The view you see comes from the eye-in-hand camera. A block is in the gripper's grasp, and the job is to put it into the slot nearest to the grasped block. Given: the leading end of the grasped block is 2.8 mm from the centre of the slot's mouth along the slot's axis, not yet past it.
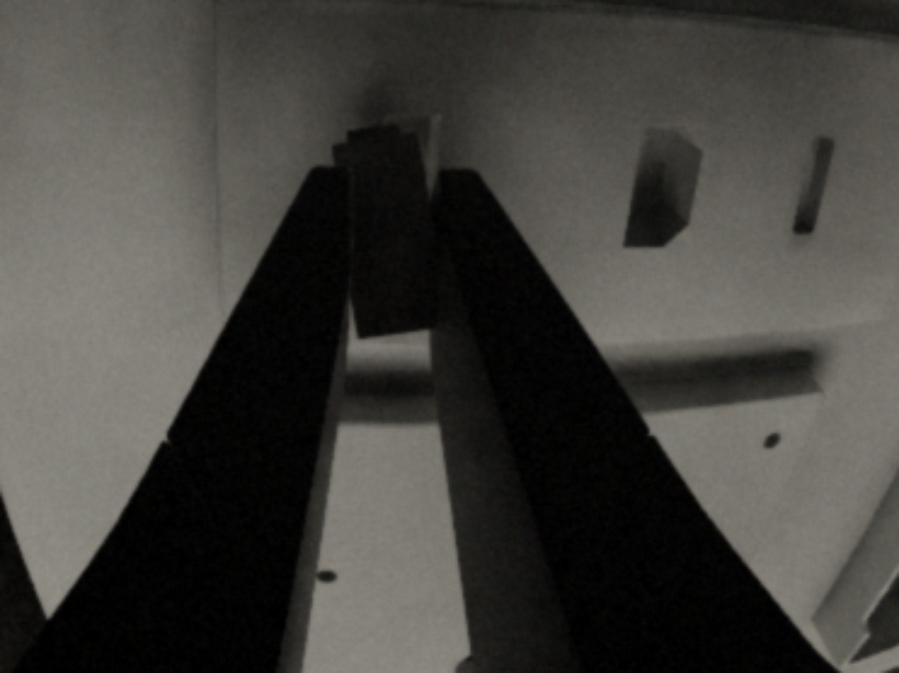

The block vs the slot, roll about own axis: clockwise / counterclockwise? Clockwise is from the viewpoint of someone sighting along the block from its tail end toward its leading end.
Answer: Counterclockwise
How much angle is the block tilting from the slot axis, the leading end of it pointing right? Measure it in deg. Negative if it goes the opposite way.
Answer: -0.2
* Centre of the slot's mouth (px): [408, 186]
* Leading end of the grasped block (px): [382, 195]
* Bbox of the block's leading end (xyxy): [346, 123, 415, 262]
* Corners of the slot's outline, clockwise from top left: [383, 114], [442, 116], [431, 252], [376, 251]
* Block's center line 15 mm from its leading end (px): [389, 244]
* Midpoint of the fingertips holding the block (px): [381, 198]
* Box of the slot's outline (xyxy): [376, 114, 442, 252]
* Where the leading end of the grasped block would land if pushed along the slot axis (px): [381, 187]
